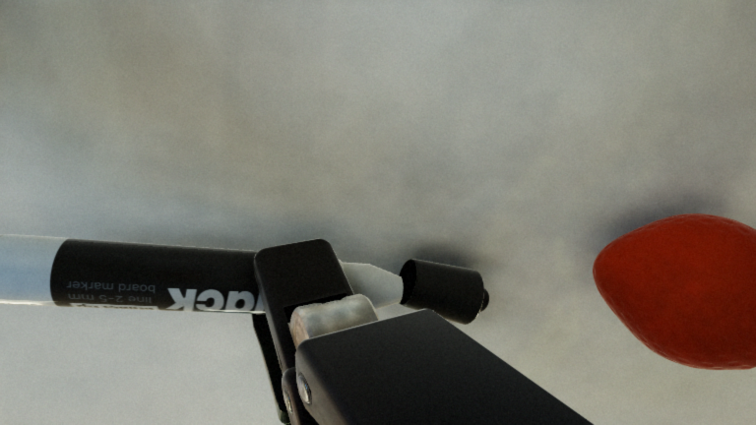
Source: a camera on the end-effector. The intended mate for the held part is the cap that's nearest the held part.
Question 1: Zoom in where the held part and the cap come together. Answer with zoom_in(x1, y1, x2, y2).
zoom_in(300, 240, 440, 380)
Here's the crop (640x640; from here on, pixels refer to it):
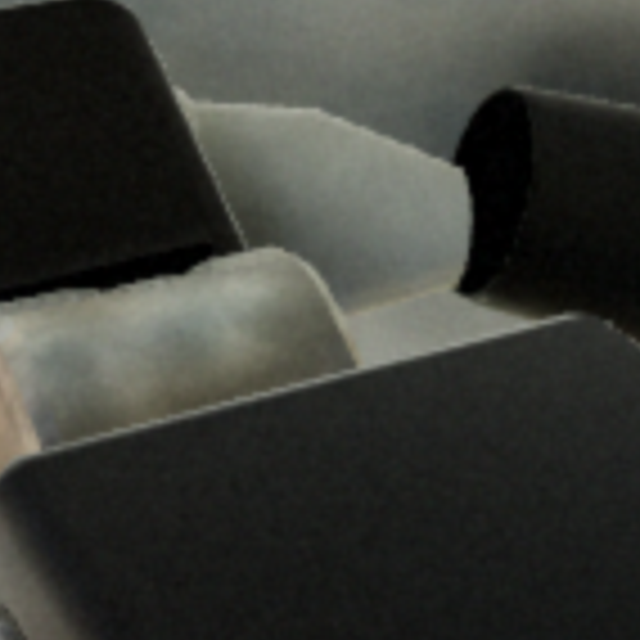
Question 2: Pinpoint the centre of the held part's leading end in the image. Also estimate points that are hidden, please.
(454, 226)
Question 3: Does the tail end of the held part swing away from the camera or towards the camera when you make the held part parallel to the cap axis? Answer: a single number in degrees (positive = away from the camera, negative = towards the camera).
-6
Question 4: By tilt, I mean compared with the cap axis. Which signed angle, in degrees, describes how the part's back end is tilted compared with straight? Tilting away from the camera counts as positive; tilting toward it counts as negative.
+6°
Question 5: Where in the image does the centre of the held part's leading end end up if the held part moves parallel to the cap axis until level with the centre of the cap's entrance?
(511, 239)
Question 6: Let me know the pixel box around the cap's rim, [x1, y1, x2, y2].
[441, 90, 533, 294]
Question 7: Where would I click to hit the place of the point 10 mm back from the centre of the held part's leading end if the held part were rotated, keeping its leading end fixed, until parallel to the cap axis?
(316, 194)
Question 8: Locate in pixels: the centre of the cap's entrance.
(485, 191)
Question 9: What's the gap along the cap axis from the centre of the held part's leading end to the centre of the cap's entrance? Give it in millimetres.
4.3 mm
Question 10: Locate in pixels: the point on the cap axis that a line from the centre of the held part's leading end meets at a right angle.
(430, 178)
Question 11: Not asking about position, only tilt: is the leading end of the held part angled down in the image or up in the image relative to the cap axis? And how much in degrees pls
up, 10 degrees
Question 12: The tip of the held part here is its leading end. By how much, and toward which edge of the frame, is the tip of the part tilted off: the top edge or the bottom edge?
10° toward the top edge
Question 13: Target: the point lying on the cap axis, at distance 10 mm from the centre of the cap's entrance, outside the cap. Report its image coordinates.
(356, 160)
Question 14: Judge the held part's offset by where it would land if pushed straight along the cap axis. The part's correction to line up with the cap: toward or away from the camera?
Away
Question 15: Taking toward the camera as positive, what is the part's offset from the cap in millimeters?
6.0 mm
